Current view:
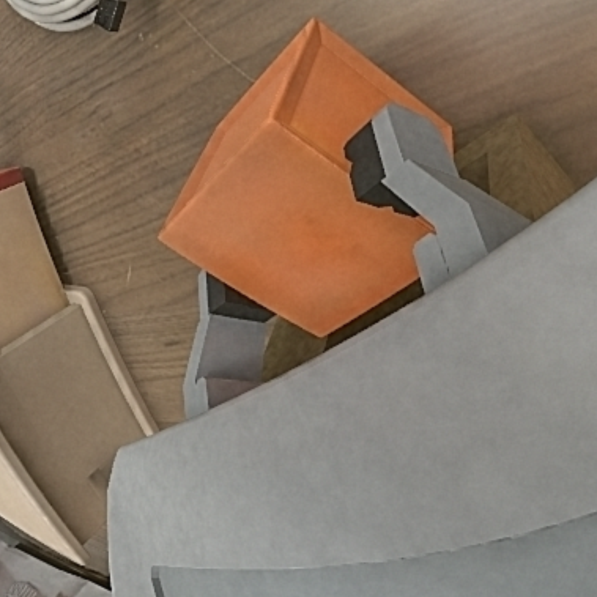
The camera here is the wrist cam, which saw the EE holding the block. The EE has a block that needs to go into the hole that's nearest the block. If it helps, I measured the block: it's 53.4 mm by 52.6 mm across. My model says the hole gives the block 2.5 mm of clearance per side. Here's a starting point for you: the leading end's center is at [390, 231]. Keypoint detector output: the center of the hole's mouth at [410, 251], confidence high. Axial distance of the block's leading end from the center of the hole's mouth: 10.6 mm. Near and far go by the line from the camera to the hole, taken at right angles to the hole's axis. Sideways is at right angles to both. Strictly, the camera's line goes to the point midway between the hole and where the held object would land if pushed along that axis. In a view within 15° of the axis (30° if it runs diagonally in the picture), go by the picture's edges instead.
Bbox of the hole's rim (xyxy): [322, 151, 494, 356]
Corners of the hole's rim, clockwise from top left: [355, 233], [487, 151], [494, 276], [322, 356]
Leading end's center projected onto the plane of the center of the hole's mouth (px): [413, 253]
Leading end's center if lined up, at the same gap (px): [387, 229]
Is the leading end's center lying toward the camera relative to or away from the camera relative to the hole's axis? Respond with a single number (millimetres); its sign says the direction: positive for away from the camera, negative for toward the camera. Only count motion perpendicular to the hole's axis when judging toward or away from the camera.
-2
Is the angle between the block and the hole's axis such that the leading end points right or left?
Right
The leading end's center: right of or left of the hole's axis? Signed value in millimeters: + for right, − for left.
0
